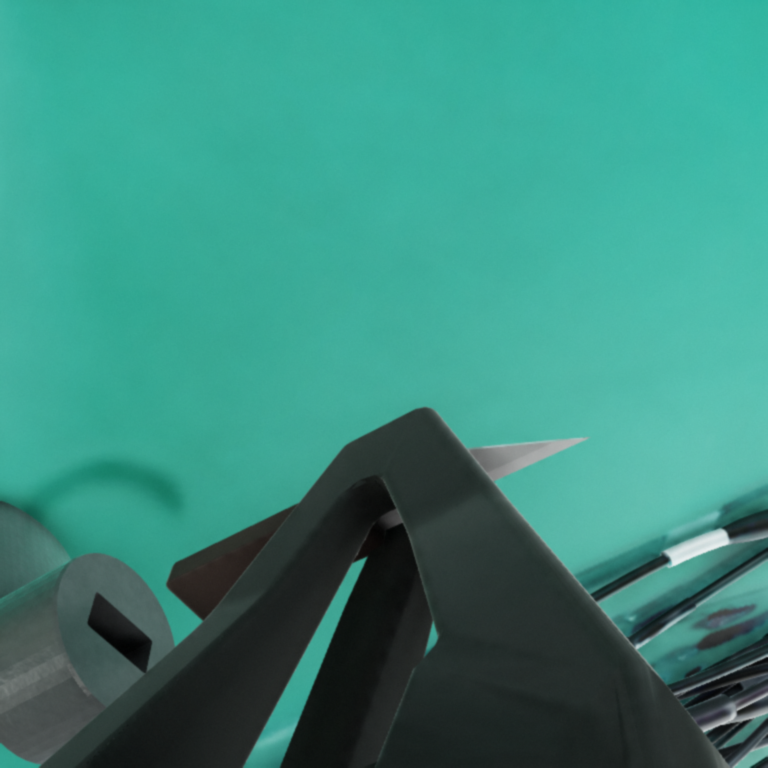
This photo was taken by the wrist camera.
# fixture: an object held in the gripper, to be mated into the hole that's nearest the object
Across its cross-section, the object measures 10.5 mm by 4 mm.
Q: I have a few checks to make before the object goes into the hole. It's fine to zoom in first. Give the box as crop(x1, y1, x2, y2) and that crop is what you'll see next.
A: crop(50, 490, 300, 740)
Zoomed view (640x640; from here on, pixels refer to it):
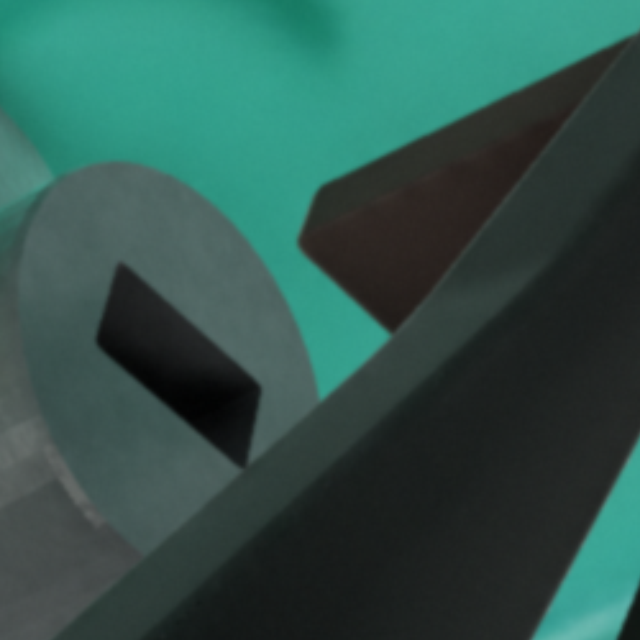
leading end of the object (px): (351, 275)
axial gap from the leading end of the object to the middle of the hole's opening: 13 mm
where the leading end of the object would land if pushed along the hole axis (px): (178, 365)
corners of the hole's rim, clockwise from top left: (118, 258), (262, 385), (245, 472), (94, 343)

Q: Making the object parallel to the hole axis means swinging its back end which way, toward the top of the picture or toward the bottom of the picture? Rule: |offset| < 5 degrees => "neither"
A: neither

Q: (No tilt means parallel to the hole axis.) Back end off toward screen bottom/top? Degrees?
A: Toward screen bottom, 2°
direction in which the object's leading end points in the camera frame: [-0.83, 0.43, 0.36]

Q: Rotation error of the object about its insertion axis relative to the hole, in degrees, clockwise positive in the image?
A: +2
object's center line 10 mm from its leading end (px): (483, 213)

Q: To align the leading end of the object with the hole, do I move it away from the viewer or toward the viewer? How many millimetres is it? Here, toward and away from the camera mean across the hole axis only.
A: 0 mm
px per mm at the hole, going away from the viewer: 10.2
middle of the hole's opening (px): (182, 365)
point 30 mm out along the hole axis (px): (599, 146)

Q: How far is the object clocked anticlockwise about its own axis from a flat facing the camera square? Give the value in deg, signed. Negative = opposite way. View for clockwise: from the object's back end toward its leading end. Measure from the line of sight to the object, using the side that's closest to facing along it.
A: +35

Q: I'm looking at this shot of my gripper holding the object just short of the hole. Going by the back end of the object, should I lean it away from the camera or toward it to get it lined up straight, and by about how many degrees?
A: Away from the camera, 8°

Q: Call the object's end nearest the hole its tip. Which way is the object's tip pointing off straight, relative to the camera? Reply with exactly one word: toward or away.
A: away
